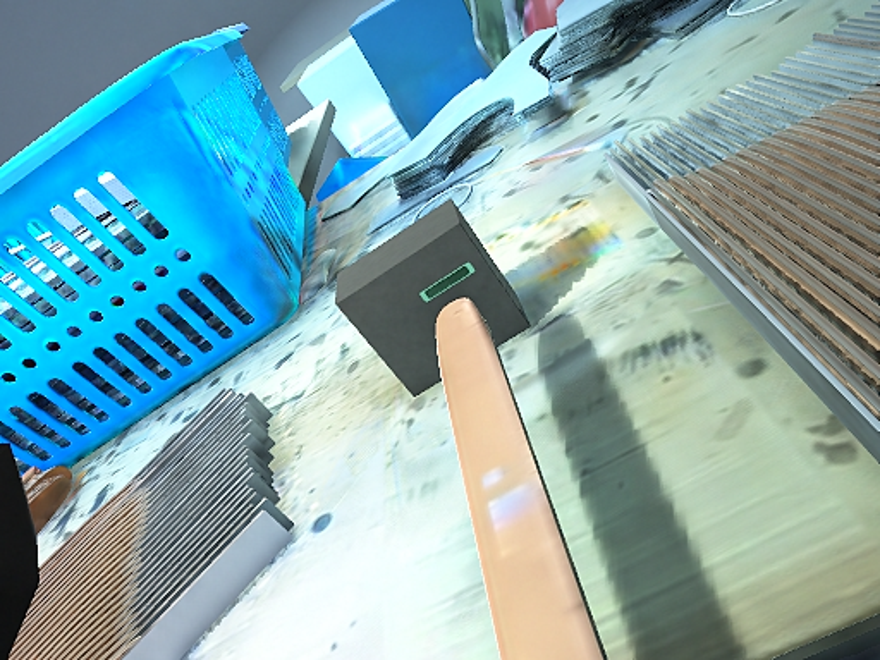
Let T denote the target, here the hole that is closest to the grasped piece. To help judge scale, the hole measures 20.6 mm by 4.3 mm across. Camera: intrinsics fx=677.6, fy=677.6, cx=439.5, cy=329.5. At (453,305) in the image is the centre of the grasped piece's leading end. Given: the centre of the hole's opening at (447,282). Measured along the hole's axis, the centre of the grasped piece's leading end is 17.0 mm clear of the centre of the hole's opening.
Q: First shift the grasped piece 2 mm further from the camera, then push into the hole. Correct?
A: Not yet. That move goes the wrong way. Swing the grasped piece's back end 3° nearer to the camera, pivoting on its leading end. Shift the grasped piece 2 mm nearer to the camera. Then guide it straight in.
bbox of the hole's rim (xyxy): [423, 265, 470, 299]
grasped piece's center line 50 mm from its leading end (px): (474,377)
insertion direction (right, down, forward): [-0.09, -0.47, 0.88]
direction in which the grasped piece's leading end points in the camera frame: [-0.12, -0.51, 0.85]
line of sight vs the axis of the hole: 25°
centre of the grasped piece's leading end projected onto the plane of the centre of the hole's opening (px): (448,287)
